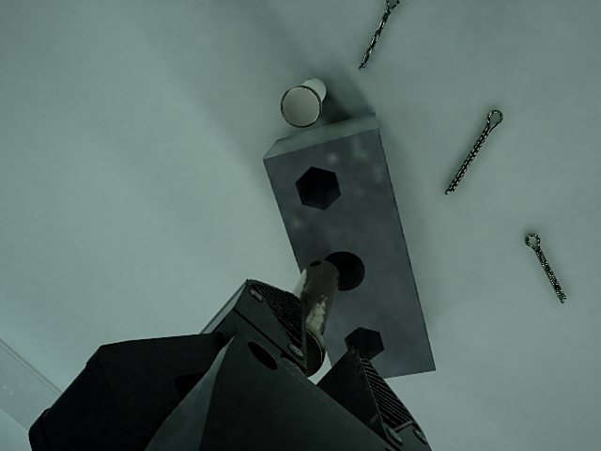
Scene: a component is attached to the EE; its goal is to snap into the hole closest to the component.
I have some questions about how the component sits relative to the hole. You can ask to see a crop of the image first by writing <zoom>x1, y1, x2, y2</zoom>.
<zoom>240, 220, 380, 360</zoom>
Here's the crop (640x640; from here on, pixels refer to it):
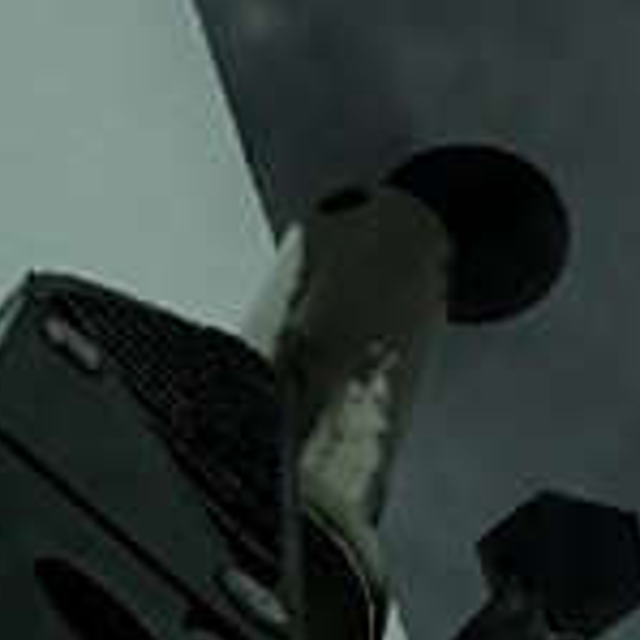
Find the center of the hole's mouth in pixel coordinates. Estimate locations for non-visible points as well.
[467, 235]
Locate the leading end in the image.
[372, 261]
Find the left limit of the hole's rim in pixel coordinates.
[366, 224]
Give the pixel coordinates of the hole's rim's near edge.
[478, 144]
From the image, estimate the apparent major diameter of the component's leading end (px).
177 px
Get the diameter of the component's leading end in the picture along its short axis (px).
154 px
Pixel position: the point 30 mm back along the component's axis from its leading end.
[314, 397]
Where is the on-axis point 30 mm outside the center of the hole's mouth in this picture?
[458, 371]
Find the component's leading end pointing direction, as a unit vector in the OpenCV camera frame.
[0.23, -0.34, 0.91]
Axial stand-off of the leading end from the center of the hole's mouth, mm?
14 mm
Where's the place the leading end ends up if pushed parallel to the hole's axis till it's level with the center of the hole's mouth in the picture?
[381, 202]
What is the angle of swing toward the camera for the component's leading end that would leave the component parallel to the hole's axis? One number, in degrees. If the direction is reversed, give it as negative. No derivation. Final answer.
+1
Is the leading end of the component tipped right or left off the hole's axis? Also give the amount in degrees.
right, 7°
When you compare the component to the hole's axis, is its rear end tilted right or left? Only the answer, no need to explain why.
left
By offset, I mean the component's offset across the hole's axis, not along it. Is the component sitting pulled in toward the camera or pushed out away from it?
Pulled in toward the camera, 3 mm.
